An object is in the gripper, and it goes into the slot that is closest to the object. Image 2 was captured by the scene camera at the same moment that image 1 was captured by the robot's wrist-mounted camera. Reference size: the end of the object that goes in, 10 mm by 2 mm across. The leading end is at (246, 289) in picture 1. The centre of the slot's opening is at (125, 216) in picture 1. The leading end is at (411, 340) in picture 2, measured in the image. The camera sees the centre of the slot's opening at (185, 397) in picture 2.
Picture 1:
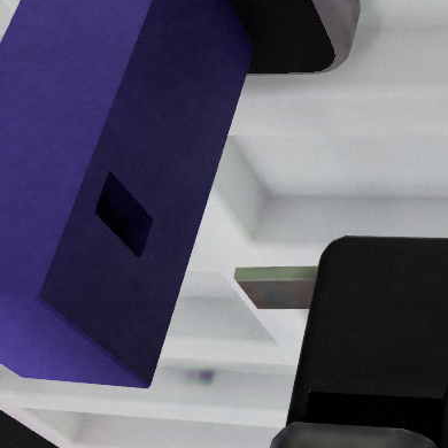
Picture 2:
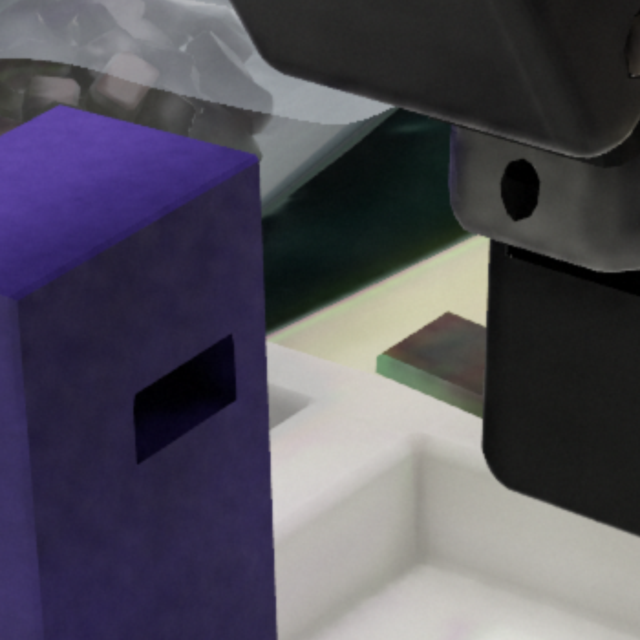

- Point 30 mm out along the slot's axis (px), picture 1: (308, 223)
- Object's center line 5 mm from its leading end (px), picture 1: (280, 288)
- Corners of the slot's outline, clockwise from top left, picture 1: (109, 170), (153, 219), (140, 259), (93, 212)
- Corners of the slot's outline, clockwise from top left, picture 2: (132, 396), (233, 331), (236, 399), (136, 465)
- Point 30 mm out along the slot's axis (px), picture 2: (460, 485)
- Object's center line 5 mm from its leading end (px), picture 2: (458, 360)
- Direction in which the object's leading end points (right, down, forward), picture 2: [-0.73, -0.35, 0.59]
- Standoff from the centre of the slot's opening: 23.9 mm
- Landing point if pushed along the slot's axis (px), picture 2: (191, 277)
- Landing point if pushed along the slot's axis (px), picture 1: (95, 280)
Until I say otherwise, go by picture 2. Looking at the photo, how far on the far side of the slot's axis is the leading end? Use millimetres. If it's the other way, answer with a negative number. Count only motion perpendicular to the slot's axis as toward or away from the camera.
-4.9
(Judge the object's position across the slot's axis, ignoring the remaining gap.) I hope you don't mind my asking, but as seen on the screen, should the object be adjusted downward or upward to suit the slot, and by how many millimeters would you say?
Downward, 10.7 mm
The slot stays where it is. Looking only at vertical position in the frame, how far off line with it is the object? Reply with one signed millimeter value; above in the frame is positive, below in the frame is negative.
+10.7 mm
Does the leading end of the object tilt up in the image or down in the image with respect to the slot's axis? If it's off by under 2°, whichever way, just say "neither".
Up
